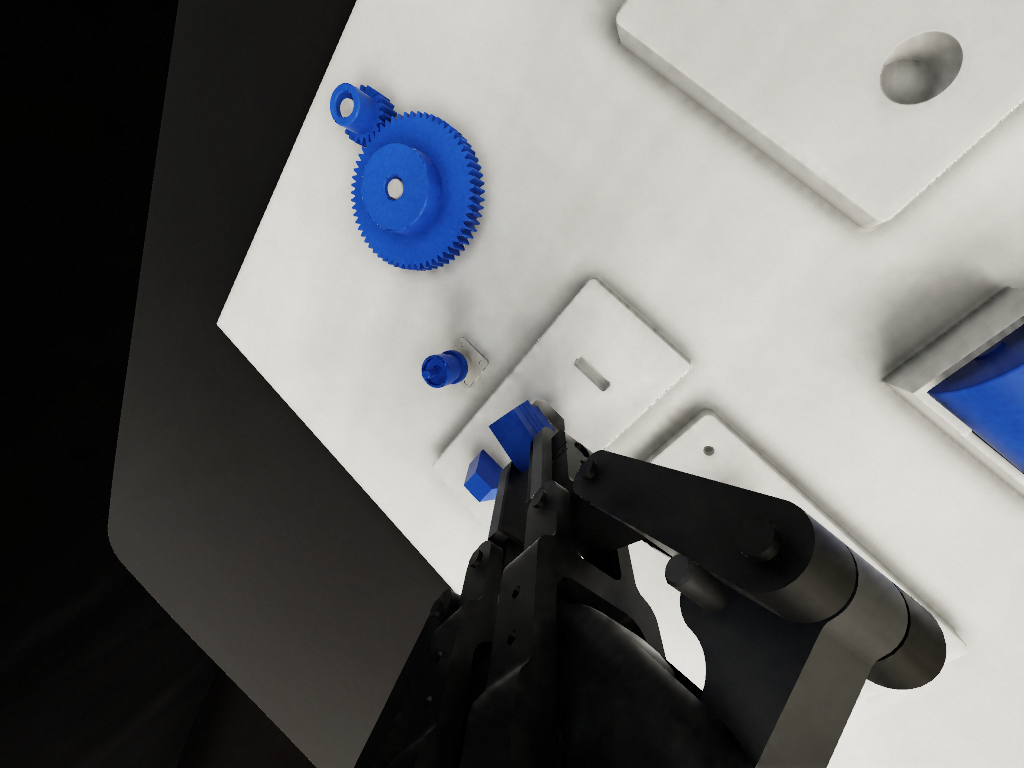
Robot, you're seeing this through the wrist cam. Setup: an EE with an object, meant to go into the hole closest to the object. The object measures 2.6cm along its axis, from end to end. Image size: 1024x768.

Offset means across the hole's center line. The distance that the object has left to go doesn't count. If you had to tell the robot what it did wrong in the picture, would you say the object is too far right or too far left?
I'd say it's too far left.
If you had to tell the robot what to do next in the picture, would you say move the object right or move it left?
I'd say move it right.
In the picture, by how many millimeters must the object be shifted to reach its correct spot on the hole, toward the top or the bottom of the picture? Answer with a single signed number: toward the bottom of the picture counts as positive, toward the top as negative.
-2 mm
